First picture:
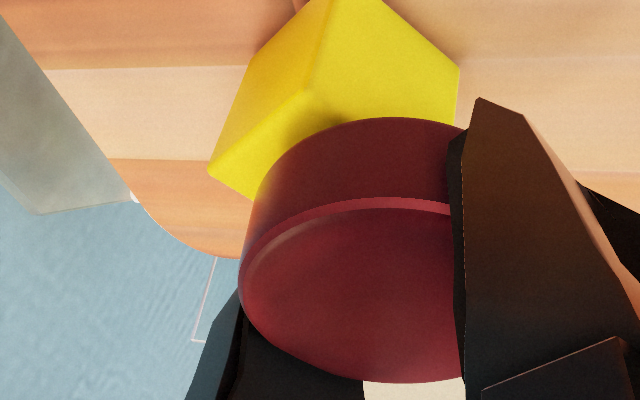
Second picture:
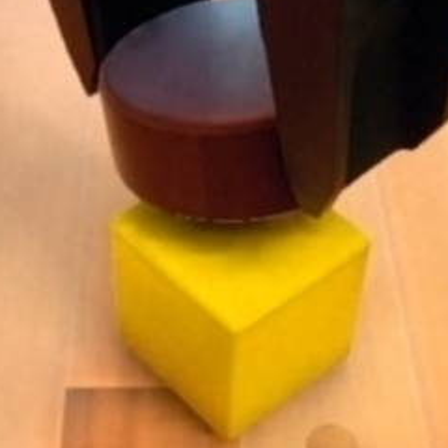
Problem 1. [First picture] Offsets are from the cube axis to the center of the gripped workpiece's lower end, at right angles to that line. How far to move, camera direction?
2.2 mm away from the camera.
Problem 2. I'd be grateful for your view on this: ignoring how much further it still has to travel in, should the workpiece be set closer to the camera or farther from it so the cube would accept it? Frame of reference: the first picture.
farther
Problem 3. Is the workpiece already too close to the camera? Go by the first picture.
Yes
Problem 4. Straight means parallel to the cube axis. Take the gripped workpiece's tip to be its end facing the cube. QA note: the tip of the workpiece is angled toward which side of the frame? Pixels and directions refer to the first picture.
Left
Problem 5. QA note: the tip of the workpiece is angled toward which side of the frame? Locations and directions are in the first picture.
Left
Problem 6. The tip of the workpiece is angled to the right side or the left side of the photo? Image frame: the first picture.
It is angled to the left side.
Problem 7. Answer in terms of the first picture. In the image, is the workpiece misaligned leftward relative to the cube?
No
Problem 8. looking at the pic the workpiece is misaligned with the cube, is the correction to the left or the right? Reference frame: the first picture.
to the left
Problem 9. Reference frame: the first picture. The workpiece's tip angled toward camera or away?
away
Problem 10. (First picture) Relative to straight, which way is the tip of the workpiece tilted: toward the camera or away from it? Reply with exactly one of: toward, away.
away
